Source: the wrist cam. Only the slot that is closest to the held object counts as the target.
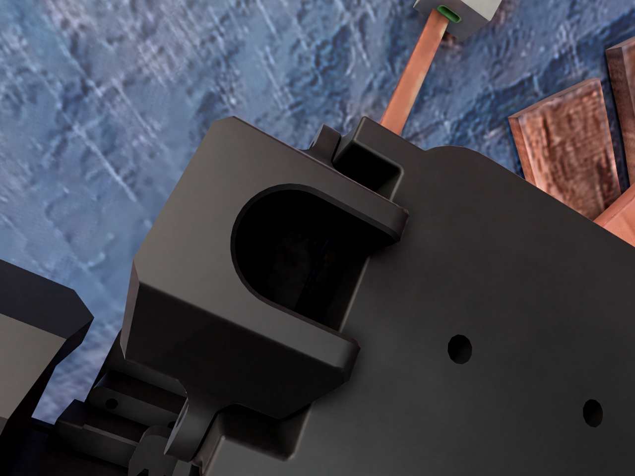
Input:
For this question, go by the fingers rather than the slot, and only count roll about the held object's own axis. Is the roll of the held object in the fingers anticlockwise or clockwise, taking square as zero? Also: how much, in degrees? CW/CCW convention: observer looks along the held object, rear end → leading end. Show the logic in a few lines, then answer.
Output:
Across its leading end, its midline runs from [433, 8] to [448, 20]
Square in the fingers, that would run from [432, 8] to [449, 20]
So it's rolled about 2° clockwise
Answer: clockwise, 2°
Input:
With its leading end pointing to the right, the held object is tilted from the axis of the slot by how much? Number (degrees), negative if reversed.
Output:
-3
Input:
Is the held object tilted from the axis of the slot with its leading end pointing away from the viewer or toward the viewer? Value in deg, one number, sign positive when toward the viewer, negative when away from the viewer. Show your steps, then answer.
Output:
If it were straight, the held object would be seen about 57° from end-on
It's seen about 43° from end-on
Its rear end leans 57 - 43 = 14° toward the viewer, so its leading end points away from the viewer
Answer: -14
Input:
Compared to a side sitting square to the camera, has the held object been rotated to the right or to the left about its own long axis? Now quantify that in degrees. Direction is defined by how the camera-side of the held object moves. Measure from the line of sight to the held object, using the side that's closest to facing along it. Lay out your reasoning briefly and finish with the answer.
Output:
Across its leading end, its midline runs from [433, 8] to [448, 20]
Square to the camera, that would run from [431, 10] to [450, 18]
So it's rolled about 16° to the right
Answer: right, 16°
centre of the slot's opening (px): [449, 14]
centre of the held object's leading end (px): [441, 14]
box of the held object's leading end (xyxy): [432, 8, 449, 20]
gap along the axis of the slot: 2.4 mm
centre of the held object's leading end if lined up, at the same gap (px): [446, 18]
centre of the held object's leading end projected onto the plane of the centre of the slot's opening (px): [443, 10]
